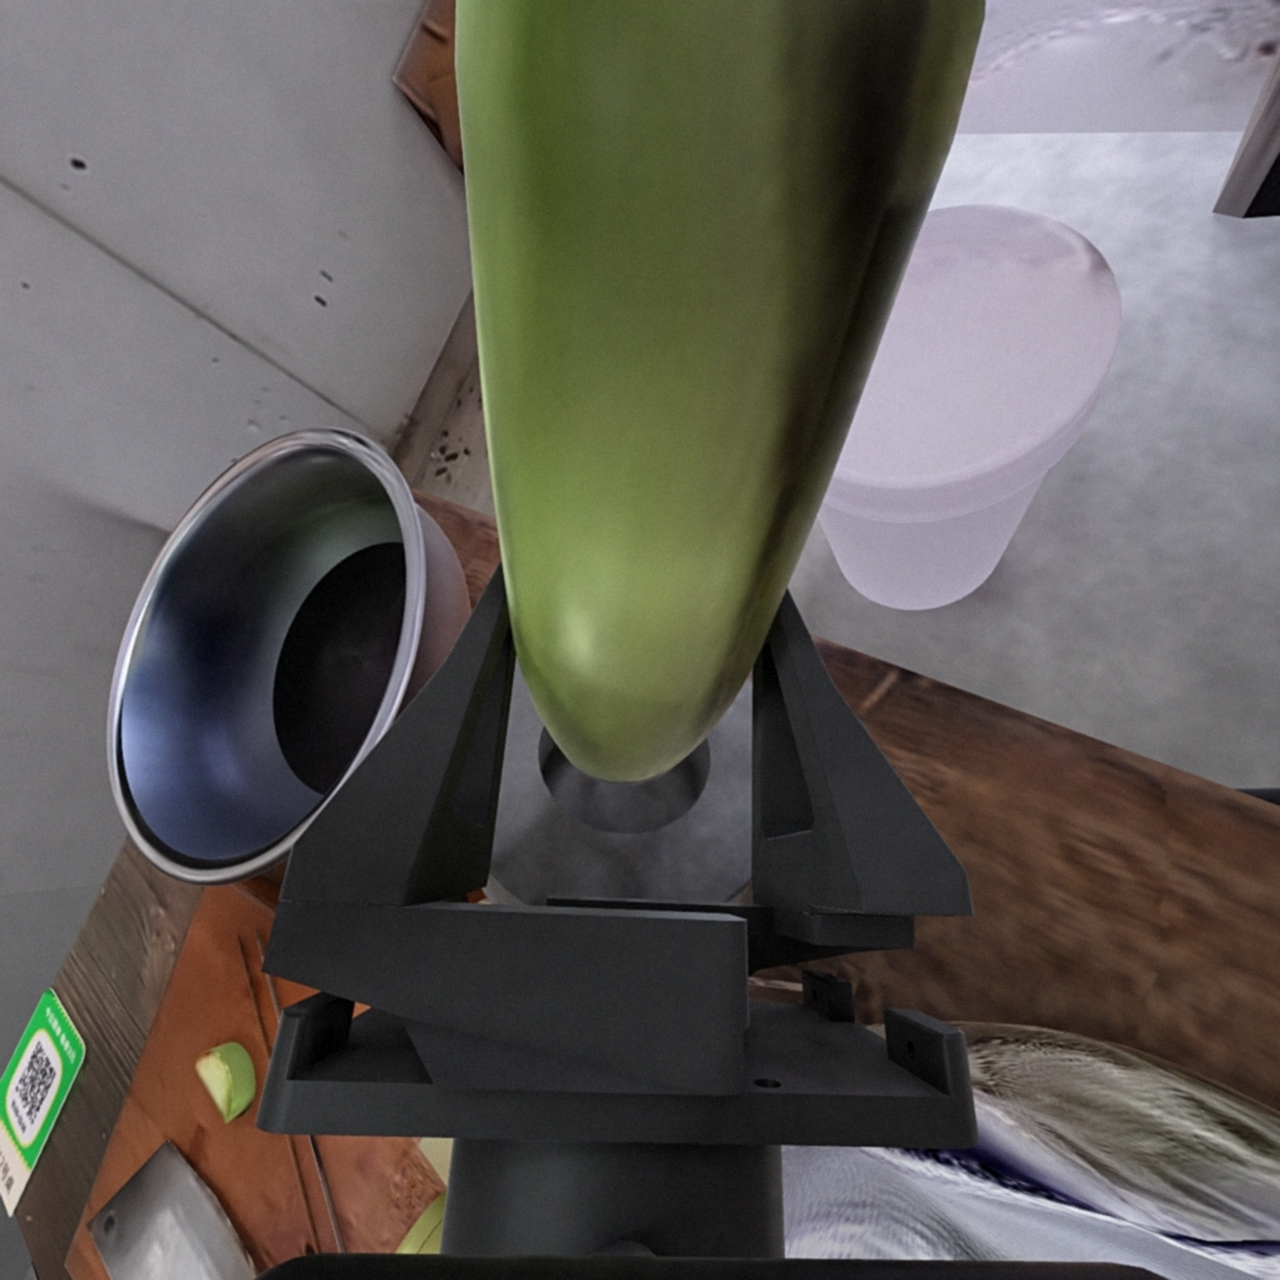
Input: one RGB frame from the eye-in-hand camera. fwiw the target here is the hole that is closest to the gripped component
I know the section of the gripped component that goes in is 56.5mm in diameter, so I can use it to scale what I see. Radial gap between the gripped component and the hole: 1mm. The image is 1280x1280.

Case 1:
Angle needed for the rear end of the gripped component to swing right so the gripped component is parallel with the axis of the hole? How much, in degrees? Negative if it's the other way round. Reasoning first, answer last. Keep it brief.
Leading end at [622, 725]
50 mm back along its center line: [635, 629]
If it were straight, that would be at [638, 625]
The difference has a component of 1.9 px left
At about 3.76 px/mm, that's 1.9 / 3.76 = 0.5 mm
Its rear end leans asin(0.5 / 50) = 1° that way, so its leading end points right
Final answer: 1
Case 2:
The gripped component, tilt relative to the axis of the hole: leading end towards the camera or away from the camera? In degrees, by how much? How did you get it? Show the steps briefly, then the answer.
If it were straight, the gripped component would be seen about 32° from end-on
It's seen about 31° from end-on
Its rear end leans 32 - 31 = 1° towards the camera, so its leading end points away from the camera
Final answer: Away, 1 degree
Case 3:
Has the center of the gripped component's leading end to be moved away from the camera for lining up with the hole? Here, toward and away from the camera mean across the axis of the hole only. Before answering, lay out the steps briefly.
Leading end at [622, 725], hole at [625, 749]
Gap along the axis ≈ 9.5 mm
Pushed straight in, it lands at [620, 739]
Its miss has a component of 8.5 px away from the camera
Scale that way ≈ 2.56 px/mm
Offset = 8.5 / 2.56 = 3.3 mm
Final answer: No
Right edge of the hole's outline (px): [710, 763]
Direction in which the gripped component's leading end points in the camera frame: [-0.09, 0.62, 0.78]
